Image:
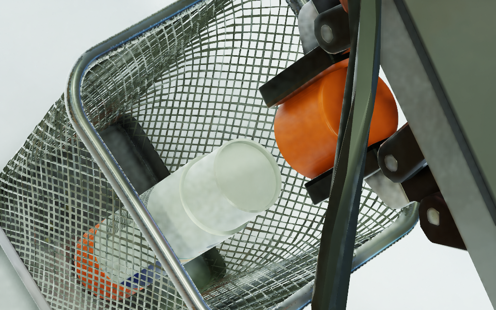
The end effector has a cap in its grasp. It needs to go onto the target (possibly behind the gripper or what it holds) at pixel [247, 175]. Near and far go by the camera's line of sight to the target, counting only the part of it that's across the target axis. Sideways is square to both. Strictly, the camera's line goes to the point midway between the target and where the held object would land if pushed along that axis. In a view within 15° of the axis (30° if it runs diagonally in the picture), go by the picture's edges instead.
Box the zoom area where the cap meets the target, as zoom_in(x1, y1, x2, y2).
zoom_in(210, 50, 420, 260)
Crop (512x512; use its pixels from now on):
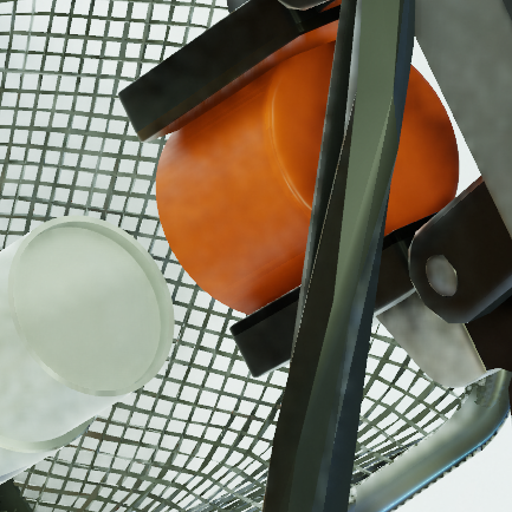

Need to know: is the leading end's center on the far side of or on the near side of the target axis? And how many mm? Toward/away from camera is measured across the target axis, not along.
5 mm to the far side

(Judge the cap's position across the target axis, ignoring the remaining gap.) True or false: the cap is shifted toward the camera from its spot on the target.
False

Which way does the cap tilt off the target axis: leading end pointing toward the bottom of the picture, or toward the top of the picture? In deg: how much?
0.3° up

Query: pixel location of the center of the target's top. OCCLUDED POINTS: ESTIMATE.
(92, 305)

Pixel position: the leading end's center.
(252, 210)

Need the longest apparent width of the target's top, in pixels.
191

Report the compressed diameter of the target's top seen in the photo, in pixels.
153

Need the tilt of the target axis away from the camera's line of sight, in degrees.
35.6

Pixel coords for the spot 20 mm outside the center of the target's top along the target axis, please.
(173, 254)

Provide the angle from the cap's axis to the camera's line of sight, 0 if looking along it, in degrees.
37.9

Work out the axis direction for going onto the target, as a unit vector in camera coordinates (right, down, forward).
[-0.49, 0.32, 0.81]

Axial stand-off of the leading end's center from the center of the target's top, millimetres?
31 mm

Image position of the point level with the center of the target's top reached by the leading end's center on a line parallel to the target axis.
(122, 292)

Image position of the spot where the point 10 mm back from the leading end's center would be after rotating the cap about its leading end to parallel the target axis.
(296, 183)

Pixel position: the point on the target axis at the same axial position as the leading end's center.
(221, 223)
